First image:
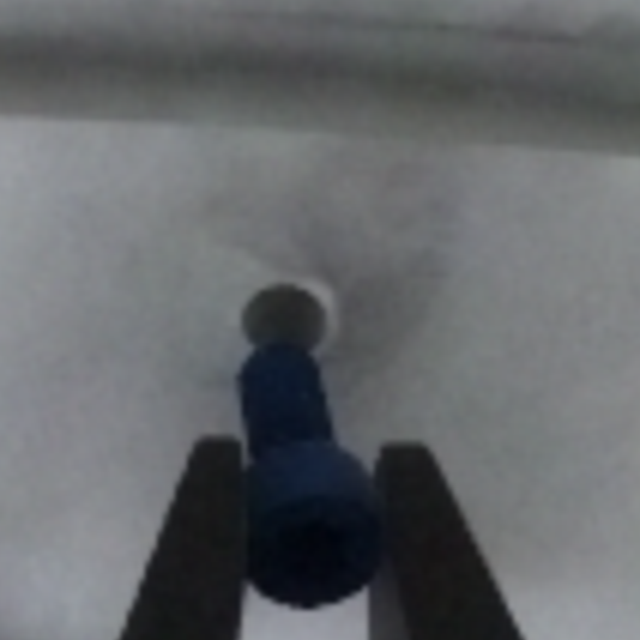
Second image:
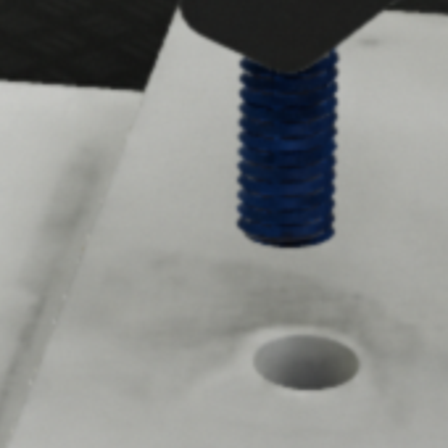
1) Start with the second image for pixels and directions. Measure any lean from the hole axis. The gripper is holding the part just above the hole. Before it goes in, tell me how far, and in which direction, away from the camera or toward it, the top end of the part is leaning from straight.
7 degrees, away from the camera
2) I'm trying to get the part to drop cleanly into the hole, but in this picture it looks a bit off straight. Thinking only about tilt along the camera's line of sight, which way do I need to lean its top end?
Toward the camera
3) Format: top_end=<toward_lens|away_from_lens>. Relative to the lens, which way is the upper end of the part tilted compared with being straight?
top_end=away_from_lens
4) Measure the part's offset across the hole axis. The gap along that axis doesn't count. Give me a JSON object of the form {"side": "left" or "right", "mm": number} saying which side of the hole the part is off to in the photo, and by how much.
{"side": "left", "mm": 2}
